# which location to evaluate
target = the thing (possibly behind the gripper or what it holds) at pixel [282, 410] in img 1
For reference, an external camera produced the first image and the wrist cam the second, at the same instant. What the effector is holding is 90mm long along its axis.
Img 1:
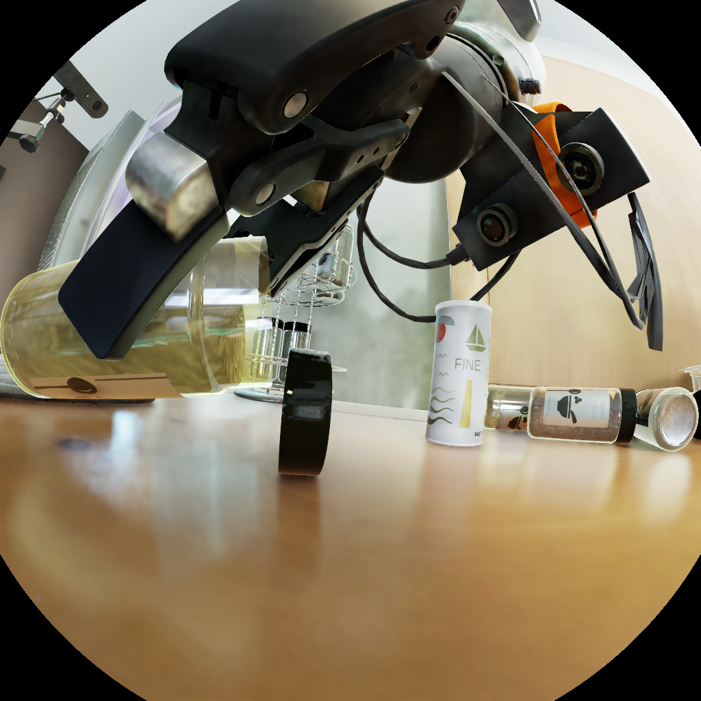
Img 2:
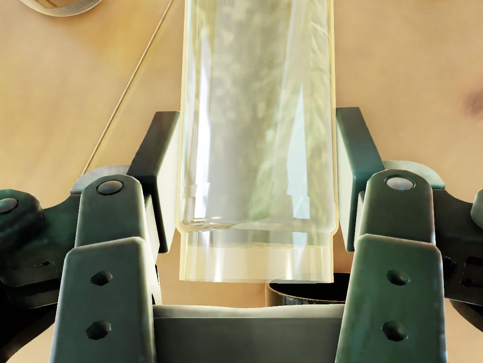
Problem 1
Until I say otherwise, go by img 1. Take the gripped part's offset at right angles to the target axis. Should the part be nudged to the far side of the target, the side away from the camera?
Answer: Yes

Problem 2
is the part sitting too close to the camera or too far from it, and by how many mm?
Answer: too close to the camera, 23.6 mm

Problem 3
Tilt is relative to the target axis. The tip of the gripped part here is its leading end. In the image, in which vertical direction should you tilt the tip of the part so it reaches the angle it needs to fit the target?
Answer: Down

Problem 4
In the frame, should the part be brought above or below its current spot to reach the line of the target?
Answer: Below

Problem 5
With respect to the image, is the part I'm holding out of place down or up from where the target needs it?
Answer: up

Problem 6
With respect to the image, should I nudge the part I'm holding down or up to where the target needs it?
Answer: down
